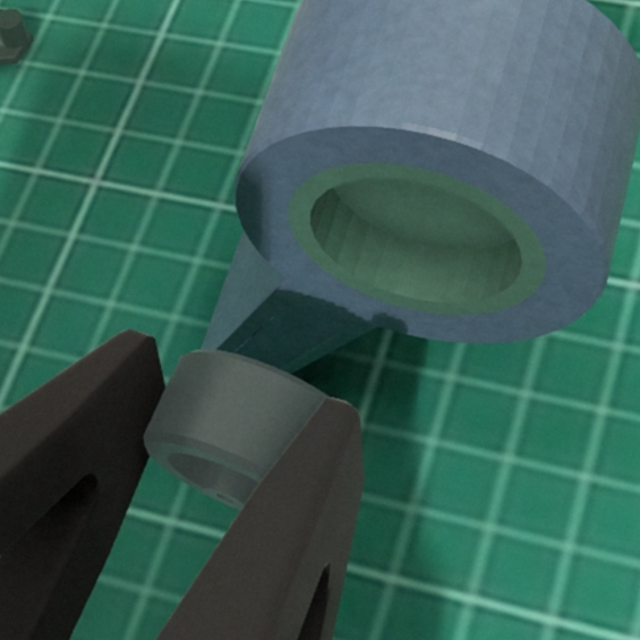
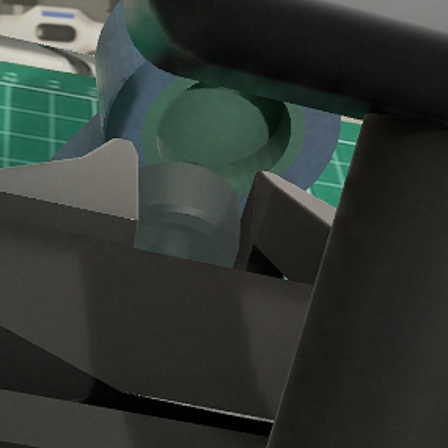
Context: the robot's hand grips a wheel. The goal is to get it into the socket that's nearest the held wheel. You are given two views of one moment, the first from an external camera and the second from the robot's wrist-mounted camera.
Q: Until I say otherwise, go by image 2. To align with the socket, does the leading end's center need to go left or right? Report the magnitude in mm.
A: Right, 10.4 mm

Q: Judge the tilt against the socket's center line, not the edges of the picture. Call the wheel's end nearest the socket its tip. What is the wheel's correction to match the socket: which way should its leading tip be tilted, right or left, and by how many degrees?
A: Left, 10.6 degrees

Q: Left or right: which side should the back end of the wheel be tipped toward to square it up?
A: Right

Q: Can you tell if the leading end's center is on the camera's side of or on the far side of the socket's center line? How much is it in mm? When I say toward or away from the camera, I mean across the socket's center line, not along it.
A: Camera's side, 2.8 mm

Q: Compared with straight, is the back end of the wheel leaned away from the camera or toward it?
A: Away from the camera

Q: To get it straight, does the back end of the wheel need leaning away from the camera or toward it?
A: Toward the camera
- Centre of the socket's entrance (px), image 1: (414, 242)
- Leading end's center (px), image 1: (270, 393)
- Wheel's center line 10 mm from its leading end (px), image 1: (234, 477)
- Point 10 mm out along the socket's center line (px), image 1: (392, 318)
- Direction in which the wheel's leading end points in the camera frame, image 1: [0.41, -0.85, 0.32]
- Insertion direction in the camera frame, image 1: [0.32, -0.81, 0.49]
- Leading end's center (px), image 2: (175, 207)
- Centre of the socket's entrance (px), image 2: (224, 134)
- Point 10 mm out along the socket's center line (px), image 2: (232, 167)
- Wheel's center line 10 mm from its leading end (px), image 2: (171, 252)
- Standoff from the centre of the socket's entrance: 21.1 mm
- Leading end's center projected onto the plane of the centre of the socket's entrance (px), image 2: (162, 132)
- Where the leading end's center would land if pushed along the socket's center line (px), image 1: (322, 235)

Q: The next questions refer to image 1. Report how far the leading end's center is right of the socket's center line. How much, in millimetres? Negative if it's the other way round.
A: -10.0
